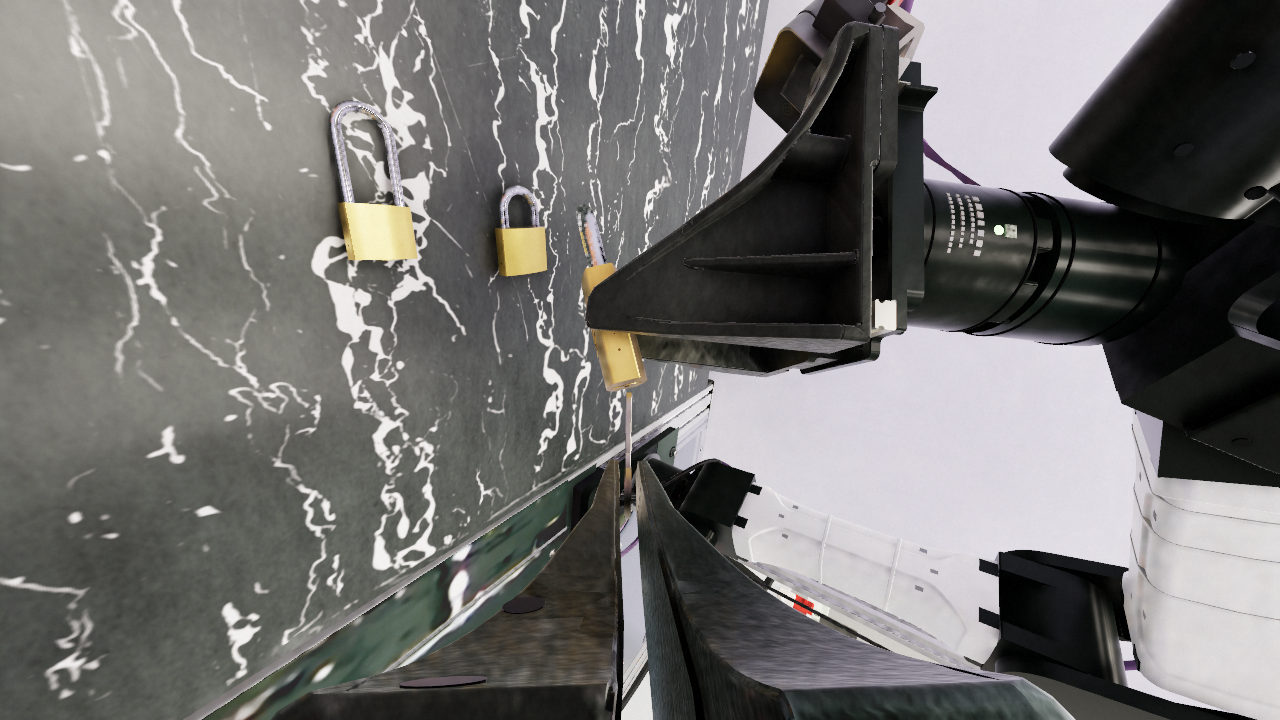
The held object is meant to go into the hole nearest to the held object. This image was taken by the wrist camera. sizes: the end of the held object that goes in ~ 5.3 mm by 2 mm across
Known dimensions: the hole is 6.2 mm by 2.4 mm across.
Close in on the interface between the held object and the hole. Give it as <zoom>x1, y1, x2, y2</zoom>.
<zoom>580, 360, 720, 500</zoom>
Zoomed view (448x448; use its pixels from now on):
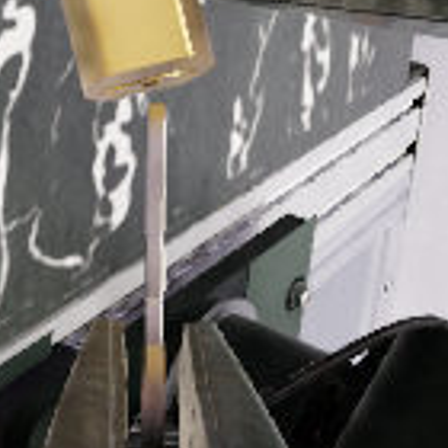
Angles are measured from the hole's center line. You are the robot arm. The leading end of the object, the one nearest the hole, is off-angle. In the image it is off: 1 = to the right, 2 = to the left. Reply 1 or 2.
1
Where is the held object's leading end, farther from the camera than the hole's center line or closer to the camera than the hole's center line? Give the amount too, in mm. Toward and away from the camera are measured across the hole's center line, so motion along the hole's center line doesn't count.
Can't tell exactly from this view: somewhere between 32.0 mm closer and 3.0 mm closer. I'd look again from closer, or from another side.
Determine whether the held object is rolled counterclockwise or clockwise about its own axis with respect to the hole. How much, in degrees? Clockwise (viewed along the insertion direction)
Hard to tell from this view: somewhere between 18 degrees clockwise and 14 degrees counterclockwise. I'd look again from closer, or from another side.
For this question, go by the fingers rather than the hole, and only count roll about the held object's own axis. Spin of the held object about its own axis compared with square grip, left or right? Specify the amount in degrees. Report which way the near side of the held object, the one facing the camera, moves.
Hard to tell from this view: somewhere between 29 degrees left and 3 degrees right. A closer look or another angle would help.
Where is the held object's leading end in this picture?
(157, 104)
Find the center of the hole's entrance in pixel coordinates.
(150, 83)
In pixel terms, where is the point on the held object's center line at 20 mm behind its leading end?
(154, 292)
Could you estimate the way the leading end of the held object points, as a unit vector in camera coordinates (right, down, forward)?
[0.01, -0.99, 0.17]
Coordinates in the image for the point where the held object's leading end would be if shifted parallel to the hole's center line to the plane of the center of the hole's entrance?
(150, 78)
